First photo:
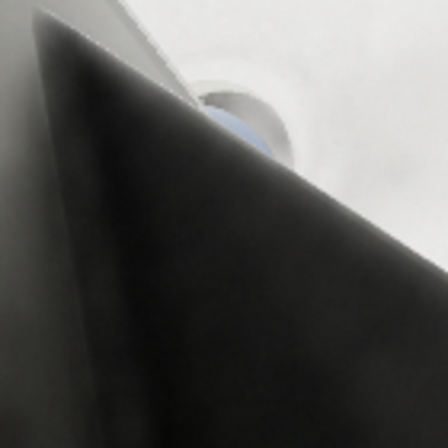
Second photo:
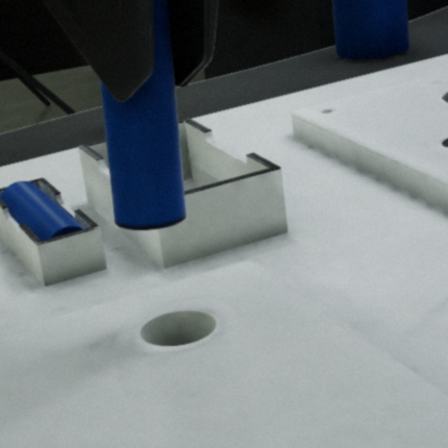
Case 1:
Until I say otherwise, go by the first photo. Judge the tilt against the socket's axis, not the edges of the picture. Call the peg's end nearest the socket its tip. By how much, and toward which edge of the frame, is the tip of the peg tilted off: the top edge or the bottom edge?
6° toward the top edge

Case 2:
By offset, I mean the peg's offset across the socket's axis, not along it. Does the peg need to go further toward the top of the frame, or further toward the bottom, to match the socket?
Further toward the top

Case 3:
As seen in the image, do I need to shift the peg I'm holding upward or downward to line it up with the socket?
upward

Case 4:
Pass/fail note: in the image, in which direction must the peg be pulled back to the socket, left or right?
Left

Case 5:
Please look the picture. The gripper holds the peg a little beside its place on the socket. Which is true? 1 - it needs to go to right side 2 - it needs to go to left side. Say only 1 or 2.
2

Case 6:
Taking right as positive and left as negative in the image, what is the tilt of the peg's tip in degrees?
4°

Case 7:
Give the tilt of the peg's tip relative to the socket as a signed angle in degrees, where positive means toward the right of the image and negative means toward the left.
+4°
